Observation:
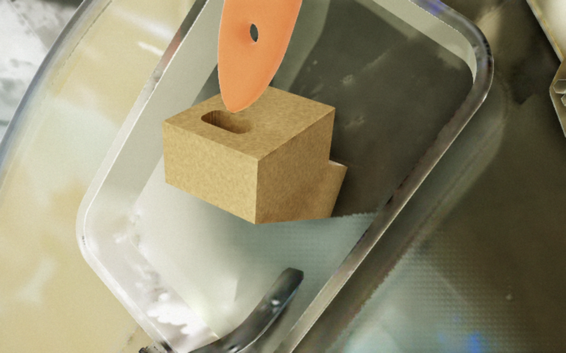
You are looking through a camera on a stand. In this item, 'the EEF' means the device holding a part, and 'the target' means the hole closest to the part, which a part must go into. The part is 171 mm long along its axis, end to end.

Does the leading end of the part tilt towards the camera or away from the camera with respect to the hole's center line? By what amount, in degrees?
towards, 1°

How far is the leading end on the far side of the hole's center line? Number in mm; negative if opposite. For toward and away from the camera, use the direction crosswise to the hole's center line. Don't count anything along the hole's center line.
3

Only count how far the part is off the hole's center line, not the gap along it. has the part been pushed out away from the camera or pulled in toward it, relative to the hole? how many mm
pushed out away from the camera, 3 mm

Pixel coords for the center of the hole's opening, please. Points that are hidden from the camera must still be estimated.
(228, 121)

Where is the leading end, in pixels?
(234, 110)

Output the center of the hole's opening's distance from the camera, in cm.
17.5 cm

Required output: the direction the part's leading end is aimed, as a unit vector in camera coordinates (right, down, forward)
[-0.27, 0.83, 0.49]

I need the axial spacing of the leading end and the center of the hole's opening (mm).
3 mm

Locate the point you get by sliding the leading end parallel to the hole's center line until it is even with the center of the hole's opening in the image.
(234, 117)

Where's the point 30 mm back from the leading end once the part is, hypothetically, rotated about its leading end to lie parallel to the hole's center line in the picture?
(236, 17)

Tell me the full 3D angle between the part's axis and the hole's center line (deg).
12°
